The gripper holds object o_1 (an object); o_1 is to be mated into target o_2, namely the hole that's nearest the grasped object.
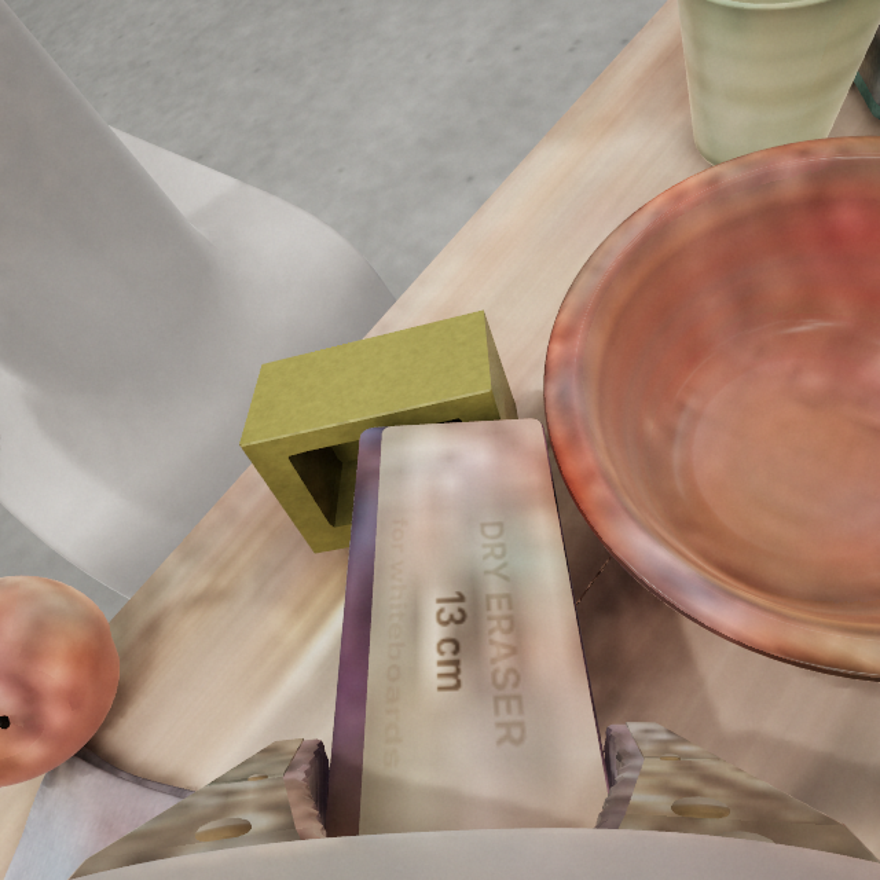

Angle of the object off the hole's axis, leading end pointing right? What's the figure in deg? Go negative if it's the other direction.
0
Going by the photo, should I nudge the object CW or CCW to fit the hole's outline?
Nudge it 13° CCW.
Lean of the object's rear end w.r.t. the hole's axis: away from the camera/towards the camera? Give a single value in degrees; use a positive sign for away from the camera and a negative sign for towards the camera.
1
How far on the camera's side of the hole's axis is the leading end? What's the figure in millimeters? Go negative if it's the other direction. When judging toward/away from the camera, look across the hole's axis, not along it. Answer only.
12.1
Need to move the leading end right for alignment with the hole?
No
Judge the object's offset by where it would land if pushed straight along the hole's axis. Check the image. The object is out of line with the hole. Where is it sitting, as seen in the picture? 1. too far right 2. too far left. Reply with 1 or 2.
1
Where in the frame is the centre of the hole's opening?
(391, 477)
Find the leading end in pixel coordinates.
(453, 460)
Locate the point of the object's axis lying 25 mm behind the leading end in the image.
(456, 524)
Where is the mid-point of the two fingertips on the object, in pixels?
(469, 809)
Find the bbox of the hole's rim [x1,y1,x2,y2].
[286, 417, 489, 527]
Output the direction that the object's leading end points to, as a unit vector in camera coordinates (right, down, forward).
[-0.02, -0.71, 0.71]
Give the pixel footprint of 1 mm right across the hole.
3.1
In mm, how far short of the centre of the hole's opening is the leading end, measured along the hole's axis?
3.8 mm
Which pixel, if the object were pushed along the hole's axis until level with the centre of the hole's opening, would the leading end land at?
(453, 452)
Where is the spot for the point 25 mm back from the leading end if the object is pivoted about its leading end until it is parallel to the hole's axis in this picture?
(455, 523)
